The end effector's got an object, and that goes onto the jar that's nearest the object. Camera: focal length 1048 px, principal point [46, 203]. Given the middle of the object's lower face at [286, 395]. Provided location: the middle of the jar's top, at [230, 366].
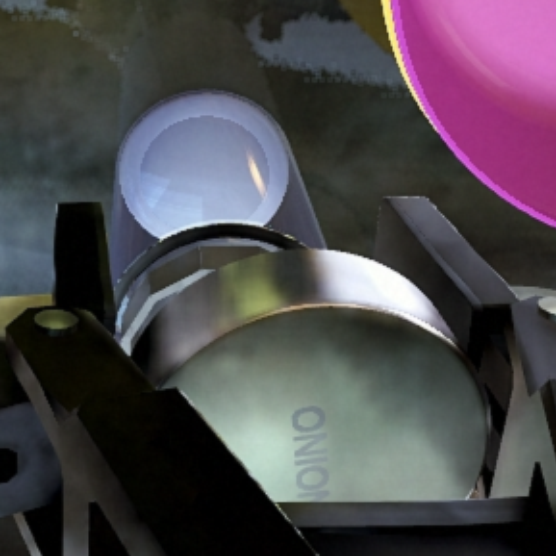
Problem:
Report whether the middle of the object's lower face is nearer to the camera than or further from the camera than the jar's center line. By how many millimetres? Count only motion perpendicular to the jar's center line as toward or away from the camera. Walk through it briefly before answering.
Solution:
Leading end at [286, 395], jar at [230, 366]
Gap along the axis ≈ 35.1 mm
Pushed straight on, it lands at [259, 271]
Its miss has a component of 89.4 px nearer to the camera
Scale that way ≈ 5.32 px/mm
Offset = 89.4 / 5.32 = 16.8 mm
Final answer: 16.8 mm nearer
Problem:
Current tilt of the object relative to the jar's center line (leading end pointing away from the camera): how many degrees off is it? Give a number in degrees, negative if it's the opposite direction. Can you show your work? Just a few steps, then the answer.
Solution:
If it were straight, the object would be seen about 34° from end-on
It's seen about 38° from end-on
Its rear end leans 38 - 34 = 4° further from the camera, so its leading end points nearer to the camera
Final answer: -4
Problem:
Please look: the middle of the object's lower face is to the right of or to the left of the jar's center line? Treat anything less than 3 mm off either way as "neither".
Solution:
right
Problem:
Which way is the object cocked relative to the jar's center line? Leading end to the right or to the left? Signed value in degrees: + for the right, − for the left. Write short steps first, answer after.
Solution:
Leading end at [286, 395]
10 mm back along its center line: [305, 444]
If it were straight, that would be at [296, 441]
The difference has a component of 8.1 px to the right
At about 8.41 px/mm, that's 8.1 / 8.41 = 1.0 mm
Its rear end leans asin(1.0 / 10) = 6° that way, so its leading end points to the left
Final answer: -6
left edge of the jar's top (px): [120, 382]
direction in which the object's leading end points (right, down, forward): [-0.02, -0.43, 0.90]
